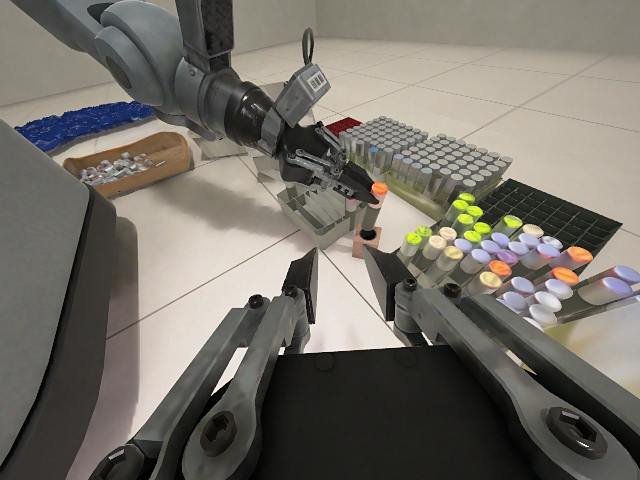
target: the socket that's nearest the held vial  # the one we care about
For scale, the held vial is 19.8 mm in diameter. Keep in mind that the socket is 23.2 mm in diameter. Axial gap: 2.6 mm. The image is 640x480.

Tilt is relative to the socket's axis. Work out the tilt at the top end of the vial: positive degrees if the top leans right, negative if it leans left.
+6°
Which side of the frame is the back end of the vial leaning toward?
Right
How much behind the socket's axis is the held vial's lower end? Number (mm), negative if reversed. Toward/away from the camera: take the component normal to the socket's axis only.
+12.4
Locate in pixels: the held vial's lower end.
(367, 226)
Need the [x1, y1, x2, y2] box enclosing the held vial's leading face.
[360, 221, 373, 231]
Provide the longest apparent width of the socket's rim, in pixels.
16 px
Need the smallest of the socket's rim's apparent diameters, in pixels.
12 px
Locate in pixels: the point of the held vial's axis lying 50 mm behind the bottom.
(374, 203)
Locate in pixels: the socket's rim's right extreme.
(375, 235)
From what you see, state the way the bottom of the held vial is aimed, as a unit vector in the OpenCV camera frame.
[0.00, 0.56, 0.83]
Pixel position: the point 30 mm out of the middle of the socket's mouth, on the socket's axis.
(370, 220)
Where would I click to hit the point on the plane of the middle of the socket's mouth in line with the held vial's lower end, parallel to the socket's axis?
(366, 227)
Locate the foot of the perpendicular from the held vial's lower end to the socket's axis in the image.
(368, 232)
